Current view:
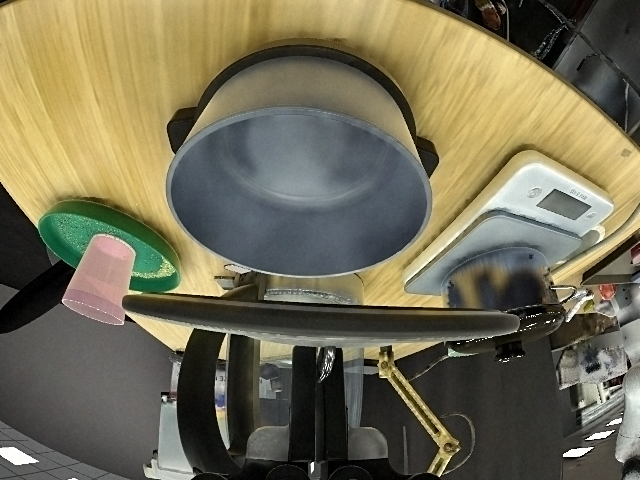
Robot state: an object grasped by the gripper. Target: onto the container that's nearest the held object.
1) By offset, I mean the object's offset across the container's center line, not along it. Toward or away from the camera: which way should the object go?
Away from the camera
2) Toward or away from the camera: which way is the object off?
Toward the camera
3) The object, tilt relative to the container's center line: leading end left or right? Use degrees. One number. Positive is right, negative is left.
1
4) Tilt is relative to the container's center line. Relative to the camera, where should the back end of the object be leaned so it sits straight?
Toward the camera
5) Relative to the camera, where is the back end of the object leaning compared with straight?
Away from the camera
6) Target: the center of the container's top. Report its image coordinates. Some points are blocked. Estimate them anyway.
[296, 223]
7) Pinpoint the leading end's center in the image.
[320, 314]
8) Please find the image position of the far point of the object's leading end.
[314, 317]
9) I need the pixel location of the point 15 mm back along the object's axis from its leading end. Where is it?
[318, 359]
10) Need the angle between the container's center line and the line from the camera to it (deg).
56
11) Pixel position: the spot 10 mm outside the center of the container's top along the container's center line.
[295, 241]
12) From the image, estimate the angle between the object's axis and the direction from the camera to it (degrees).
88
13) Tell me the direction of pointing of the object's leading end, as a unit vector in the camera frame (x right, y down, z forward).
[0.05, -0.96, 0.27]
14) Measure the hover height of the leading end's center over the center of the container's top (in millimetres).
48.0
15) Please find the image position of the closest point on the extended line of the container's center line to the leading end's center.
[289, 326]
